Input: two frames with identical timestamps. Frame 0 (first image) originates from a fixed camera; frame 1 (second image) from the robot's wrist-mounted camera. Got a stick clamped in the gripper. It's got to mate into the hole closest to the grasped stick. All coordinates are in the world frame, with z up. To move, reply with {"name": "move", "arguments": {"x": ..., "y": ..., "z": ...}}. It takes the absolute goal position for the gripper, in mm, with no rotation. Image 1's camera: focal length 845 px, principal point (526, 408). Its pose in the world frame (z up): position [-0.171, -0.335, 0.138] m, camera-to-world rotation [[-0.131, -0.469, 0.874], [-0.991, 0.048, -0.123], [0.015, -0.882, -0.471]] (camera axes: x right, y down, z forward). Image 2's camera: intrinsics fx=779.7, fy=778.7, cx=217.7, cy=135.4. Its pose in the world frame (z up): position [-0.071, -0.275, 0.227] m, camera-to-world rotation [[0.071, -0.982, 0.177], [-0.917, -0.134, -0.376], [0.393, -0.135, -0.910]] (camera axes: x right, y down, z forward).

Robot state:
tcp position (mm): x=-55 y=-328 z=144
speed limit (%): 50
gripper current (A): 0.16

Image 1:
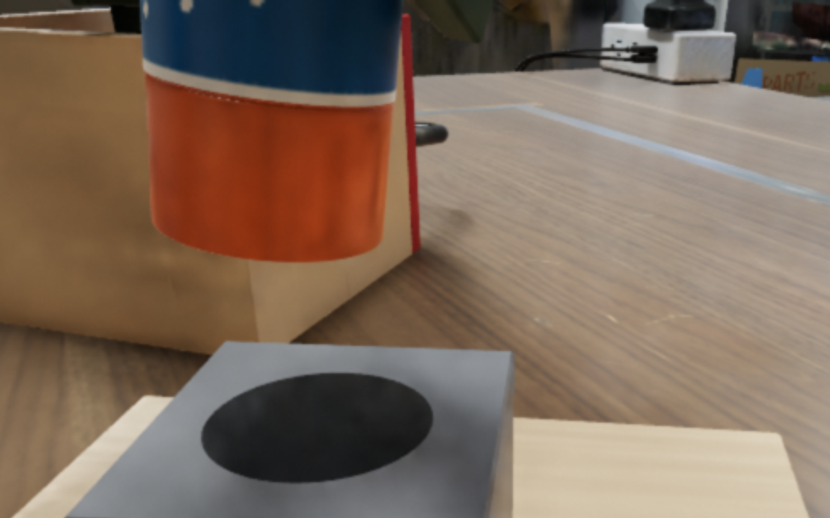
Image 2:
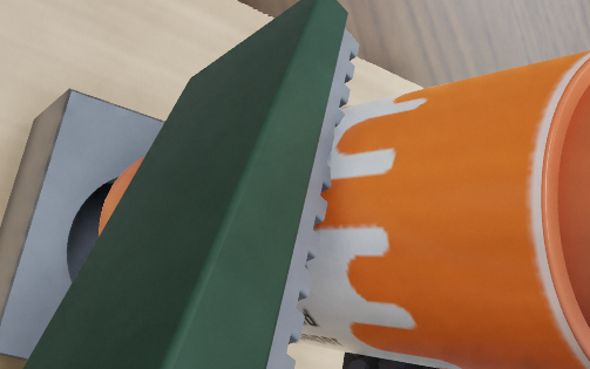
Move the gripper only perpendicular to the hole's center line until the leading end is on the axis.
{"name": "move", "arguments": {"x": -58, "y": -332, "z": 144}}
